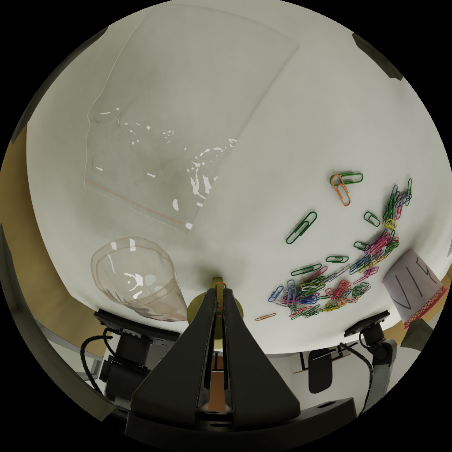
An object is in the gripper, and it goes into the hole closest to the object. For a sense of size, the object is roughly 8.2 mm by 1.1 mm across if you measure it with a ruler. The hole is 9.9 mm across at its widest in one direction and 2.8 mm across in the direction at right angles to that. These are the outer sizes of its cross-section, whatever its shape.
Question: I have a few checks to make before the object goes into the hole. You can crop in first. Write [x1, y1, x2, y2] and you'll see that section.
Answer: [160, 240, 260, 340]
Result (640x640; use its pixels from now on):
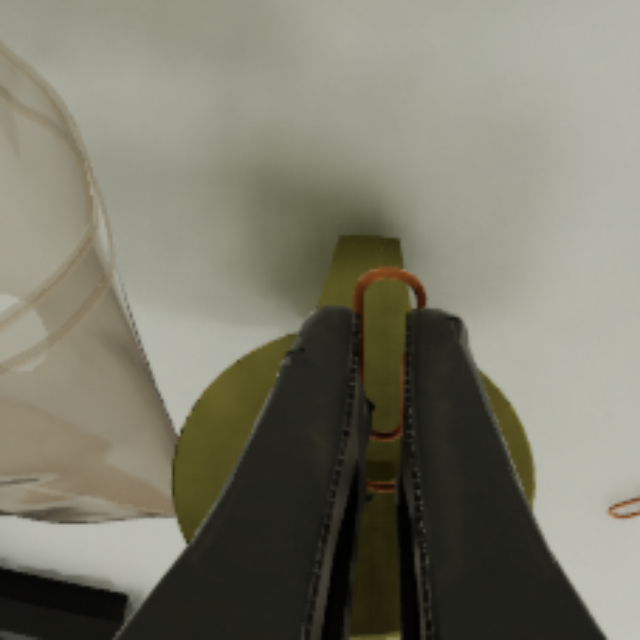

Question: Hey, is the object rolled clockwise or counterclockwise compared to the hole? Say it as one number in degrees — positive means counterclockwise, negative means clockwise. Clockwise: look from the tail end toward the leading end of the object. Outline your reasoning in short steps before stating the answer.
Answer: Across its leading end, its midline runs from (352, 487) to (408, 492)
Matched to the hole, that would run from (352, 488) to (408, 491)
So it's rolled about 2° clockwise
=> -2

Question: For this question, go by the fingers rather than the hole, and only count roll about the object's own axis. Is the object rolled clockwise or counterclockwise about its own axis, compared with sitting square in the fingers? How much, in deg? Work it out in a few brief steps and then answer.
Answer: Across its leading end, its midline runs from (352, 487) to (408, 492)
Square in the fingers, that would run from (352, 489) to (408, 490)
So it's rolled about 3° clockwise
=> Clockwise, 3 deg

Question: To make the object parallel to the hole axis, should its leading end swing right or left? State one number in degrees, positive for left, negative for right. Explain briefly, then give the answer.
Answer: Leading end at (380, 490)
30 mm back along its center line: (384, 279)
If it were straight, that would be at (381, 353)
The difference has a component of 5.0 px right
At about 11.11 px/mm, that's 5.0 / 11.11 = 0.5 mm
Its tail end leans asin(0.5 / 30) = 1° that way, so its leading end points left
=> -1

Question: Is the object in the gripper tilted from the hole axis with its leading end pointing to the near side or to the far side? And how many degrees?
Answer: Near side, 18 deg

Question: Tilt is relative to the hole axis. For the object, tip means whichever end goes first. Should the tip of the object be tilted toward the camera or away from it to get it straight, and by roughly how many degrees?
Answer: Away from the camera, 18°

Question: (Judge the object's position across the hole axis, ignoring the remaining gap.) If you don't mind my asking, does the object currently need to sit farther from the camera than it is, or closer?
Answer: farther

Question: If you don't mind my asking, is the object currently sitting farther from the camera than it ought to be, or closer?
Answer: closer

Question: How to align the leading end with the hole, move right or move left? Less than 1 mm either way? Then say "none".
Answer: Left

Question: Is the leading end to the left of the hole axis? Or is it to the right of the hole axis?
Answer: Right

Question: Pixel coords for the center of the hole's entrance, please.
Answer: (352, 469)

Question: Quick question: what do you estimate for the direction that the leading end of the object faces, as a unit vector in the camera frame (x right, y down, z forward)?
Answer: [-0.04, 0.96, 0.28]

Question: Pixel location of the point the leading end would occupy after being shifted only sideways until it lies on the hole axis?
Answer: (352, 450)

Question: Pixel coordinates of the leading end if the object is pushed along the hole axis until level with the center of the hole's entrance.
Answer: (380, 507)
